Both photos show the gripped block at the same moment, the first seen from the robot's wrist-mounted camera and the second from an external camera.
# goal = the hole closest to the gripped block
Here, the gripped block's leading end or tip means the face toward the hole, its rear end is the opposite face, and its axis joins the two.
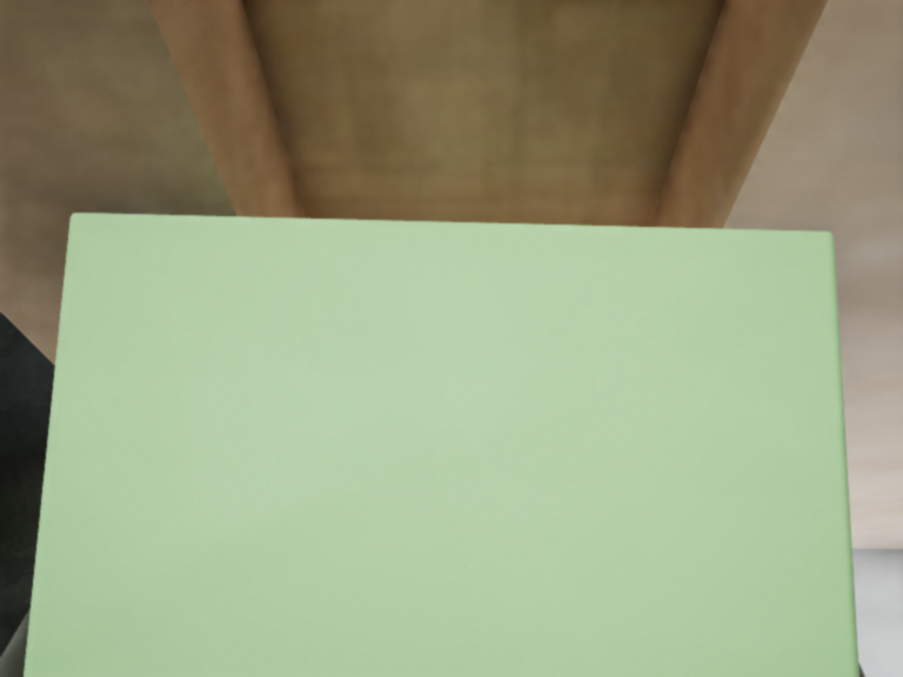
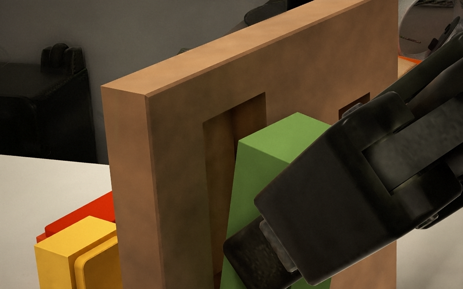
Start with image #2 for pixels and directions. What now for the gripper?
Swing the gripped block's rear end 9° toward the top of the picture and 5° nearer to the camera, pivoting on its leading end. Shift the gripped block 3.2 mm toward the top of the picture and 0.9 mm further from the camera. Then guide it straight in.
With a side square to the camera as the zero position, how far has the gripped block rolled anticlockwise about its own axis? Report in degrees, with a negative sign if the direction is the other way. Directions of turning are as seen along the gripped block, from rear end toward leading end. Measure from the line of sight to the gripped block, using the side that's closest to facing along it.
+34
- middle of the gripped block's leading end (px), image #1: (445, 364)
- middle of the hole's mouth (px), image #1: (480, 248)
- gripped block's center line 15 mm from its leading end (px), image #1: (441, 582)
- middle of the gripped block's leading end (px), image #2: (256, 214)
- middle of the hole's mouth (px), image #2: (240, 200)
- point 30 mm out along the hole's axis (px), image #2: (318, 220)
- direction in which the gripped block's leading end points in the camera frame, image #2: [-0.79, -0.35, 0.51]
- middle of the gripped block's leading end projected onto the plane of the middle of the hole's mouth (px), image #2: (236, 209)
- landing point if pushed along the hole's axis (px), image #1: (447, 262)
